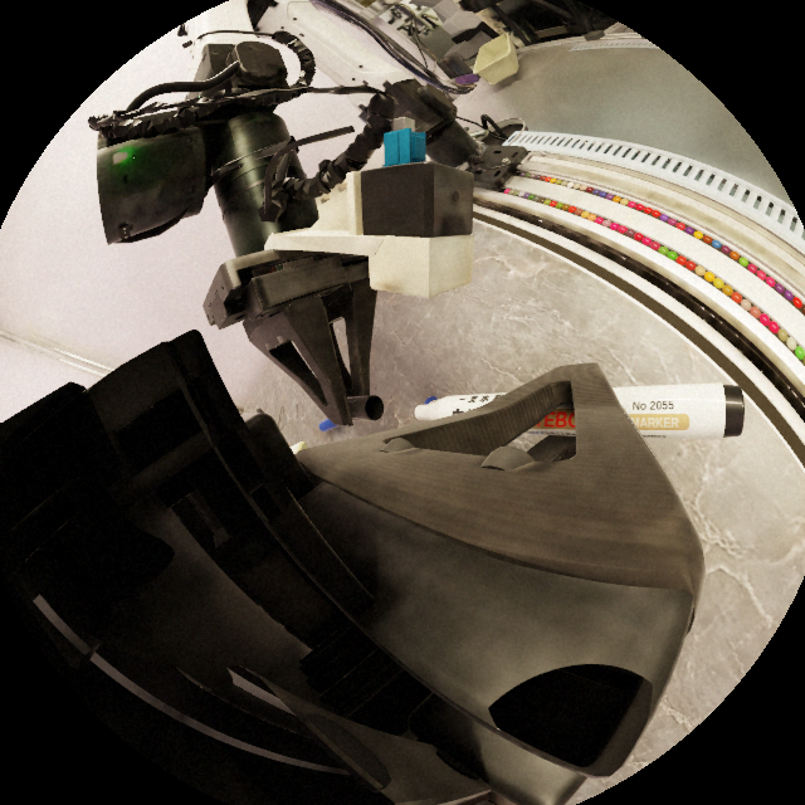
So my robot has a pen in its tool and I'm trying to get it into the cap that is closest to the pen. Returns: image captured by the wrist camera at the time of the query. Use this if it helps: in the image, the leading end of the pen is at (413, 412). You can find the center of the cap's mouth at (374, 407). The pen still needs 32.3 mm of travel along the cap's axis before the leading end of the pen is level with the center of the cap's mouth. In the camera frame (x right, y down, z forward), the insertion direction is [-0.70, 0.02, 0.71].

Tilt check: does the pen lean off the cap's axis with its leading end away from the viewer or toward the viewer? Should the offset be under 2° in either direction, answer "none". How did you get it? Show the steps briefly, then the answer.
If it were straight, the pen would be seen about 46° from end-on
It's seen about 39° from end-on
Its tail end leans 46 - 39 = 7° toward the viewer, so its leading end points away from the viewer
Answer: Away

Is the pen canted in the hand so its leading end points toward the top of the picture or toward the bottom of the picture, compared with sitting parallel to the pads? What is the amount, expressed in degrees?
0°

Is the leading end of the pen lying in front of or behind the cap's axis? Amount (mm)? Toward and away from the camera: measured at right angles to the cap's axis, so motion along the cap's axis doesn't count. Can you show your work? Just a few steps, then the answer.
Leading end at (413, 412), cap at (374, 407)
Gap along the axis ≈ 32.3 mm
Pushed straight in, it lands at (370, 412)
Its miss has a component of 4.2 px toward the viewer
Scale that way ≈ 1.42 px/mm
Offset = 4.2 / 1.42 = 3.0 mm
Answer: In front, 3.0 mm

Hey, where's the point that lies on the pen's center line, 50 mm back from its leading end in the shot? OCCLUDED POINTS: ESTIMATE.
(503, 412)

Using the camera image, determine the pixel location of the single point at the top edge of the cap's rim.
(374, 396)

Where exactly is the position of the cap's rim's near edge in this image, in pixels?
(365, 407)

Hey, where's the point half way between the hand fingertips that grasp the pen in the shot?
(582, 406)

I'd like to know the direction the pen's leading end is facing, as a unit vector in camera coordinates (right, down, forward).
[-0.60, 0.02, 0.80]
